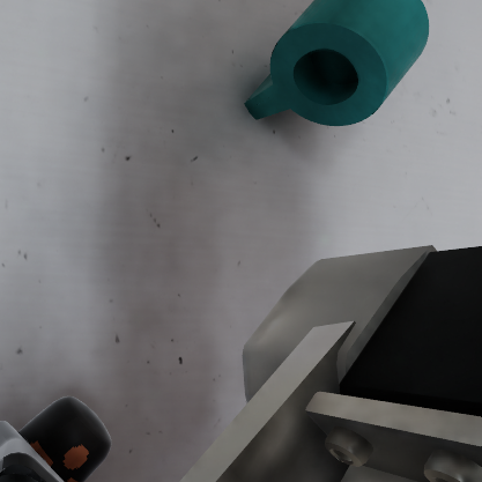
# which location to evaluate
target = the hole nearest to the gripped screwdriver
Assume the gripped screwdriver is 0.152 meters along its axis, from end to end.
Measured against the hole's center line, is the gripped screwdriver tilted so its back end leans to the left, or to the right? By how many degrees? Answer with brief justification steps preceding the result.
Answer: Leading end at (94, 415)
10 mm back along its center line: (70, 437)
If it were straight, that would be at (73, 442)
The difference has a component of 4.4 px to the left
At about 3.42 px/mm, that's 4.4 / 3.42 = 1.3 mm
Its back end leans asin(1.3 / 10) = 7° that way, so its leading end points to the right
Answer: 7° left
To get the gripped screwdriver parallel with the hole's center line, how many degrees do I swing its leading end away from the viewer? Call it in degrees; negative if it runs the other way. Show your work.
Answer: If it were straight, the gripped screwdriver would be seen about 82° from end-on
It's seen about 101° from end-on
Its back end leans 101 - 82 = 19° away from the viewer, so its leading end points toward the viewer
Answer: 19
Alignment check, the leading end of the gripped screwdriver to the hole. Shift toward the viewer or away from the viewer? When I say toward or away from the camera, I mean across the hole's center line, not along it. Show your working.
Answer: Leading end at (94, 415), hole at (324, 78)
Gap along the axis ≈ 163.9 mm
Pushed straight in, it lands at (375, 68)
Its miss has a component of 35.6 px toward the viewer
Scale that way ≈ 2.33 px/mm
Offset = 35.6 / 2.33 = 15.3 mm
Answer: Away
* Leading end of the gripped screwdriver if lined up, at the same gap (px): (59, 395)
